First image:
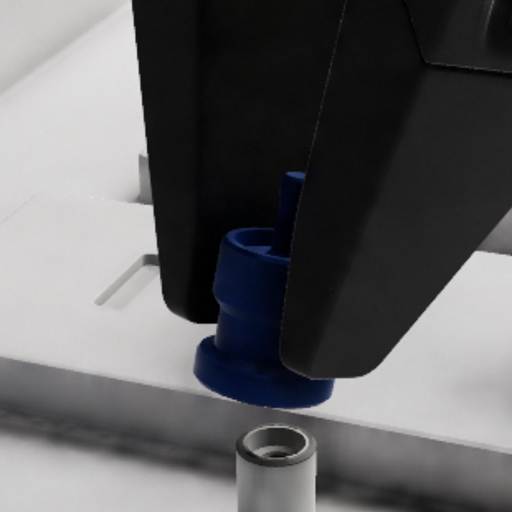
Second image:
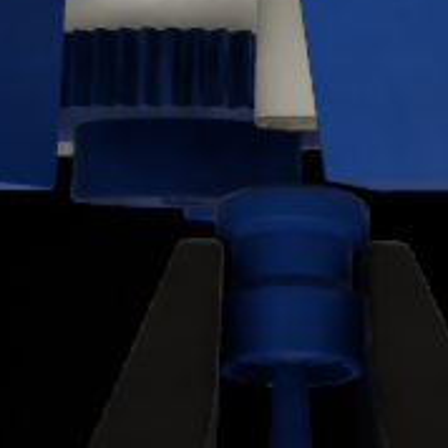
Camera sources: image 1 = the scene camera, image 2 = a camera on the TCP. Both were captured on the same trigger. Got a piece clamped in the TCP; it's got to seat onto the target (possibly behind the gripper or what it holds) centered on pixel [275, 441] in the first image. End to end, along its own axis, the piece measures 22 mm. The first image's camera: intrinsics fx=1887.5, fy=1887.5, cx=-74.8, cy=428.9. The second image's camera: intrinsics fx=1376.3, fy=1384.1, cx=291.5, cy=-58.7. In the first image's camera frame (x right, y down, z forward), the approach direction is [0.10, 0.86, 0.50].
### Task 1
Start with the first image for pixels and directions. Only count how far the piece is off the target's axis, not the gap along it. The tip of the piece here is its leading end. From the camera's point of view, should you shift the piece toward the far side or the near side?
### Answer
The far side
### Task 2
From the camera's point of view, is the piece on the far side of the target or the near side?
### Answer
The near side
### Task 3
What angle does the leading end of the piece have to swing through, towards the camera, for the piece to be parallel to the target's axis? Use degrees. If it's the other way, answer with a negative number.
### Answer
-11.1
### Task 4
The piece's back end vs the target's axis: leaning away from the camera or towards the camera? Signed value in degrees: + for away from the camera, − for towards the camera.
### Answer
11.1
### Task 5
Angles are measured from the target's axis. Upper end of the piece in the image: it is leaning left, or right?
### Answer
right
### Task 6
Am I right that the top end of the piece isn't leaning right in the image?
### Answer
No
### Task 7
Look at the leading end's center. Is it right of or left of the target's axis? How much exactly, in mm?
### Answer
1.4 mm left
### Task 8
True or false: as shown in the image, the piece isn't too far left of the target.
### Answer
False
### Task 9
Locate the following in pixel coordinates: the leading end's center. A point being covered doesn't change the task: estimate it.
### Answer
x=261, y=385
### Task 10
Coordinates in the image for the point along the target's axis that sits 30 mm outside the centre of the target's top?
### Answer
x=273, y=179
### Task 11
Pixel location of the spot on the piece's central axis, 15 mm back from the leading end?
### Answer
x=288, y=246
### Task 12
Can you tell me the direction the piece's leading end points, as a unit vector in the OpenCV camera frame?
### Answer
[-0.12, 0.93, 0.36]
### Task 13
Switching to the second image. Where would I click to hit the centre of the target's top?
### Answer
x=298, y=126
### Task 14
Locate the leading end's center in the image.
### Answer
x=292, y=207
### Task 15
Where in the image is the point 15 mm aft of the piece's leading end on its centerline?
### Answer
x=290, y=371
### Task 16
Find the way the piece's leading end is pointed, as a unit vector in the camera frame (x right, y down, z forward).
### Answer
[0.01, -0.87, 0.48]
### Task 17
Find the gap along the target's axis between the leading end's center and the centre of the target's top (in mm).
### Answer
7.4
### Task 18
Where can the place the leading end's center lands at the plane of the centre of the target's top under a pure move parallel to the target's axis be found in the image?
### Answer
x=293, y=128
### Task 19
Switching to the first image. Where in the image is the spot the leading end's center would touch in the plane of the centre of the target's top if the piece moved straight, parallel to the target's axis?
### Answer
x=262, y=445
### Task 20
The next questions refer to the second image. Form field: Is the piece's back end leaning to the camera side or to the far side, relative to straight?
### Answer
The back end leans 15.4° to the camera side.
